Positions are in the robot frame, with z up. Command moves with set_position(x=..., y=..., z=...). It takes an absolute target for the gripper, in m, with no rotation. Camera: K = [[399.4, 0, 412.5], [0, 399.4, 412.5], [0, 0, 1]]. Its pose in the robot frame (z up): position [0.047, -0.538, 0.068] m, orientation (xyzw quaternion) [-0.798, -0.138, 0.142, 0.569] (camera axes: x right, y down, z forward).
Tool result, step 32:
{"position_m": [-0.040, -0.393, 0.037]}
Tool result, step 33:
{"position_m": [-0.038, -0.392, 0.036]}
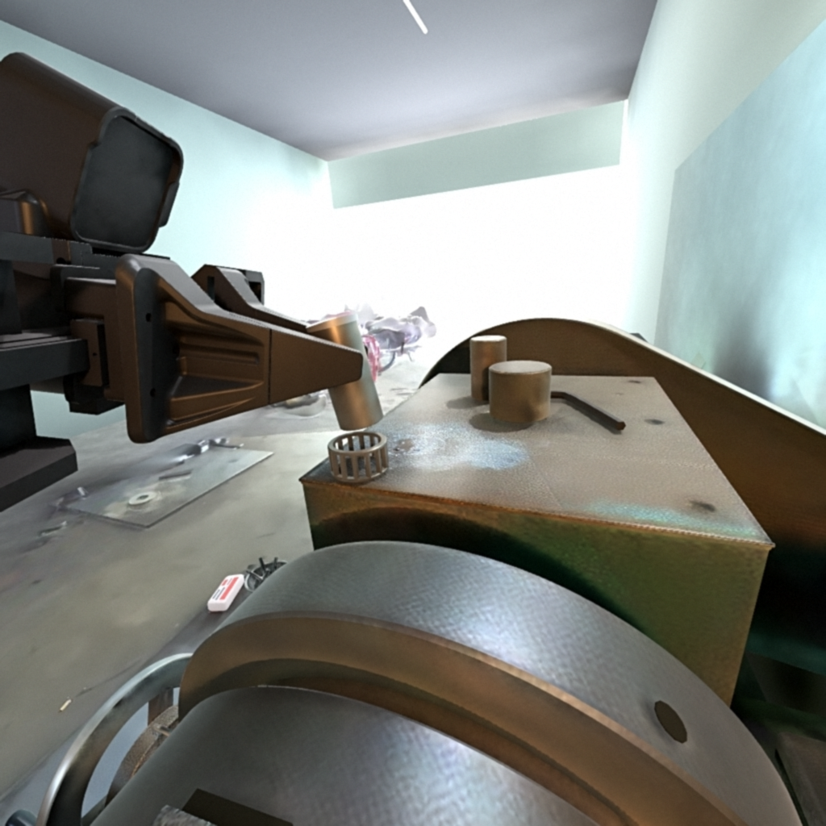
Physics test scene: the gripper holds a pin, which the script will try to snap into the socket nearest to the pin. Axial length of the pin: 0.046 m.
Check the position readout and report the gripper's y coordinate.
-0.392
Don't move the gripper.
set_position(x=-0.038, y=-0.392, z=0.036)
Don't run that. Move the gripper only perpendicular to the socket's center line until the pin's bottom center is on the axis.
set_position(x=-0.035, y=-0.402, z=0.036)
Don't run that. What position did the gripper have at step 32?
[-0.040, -0.393, 0.037]
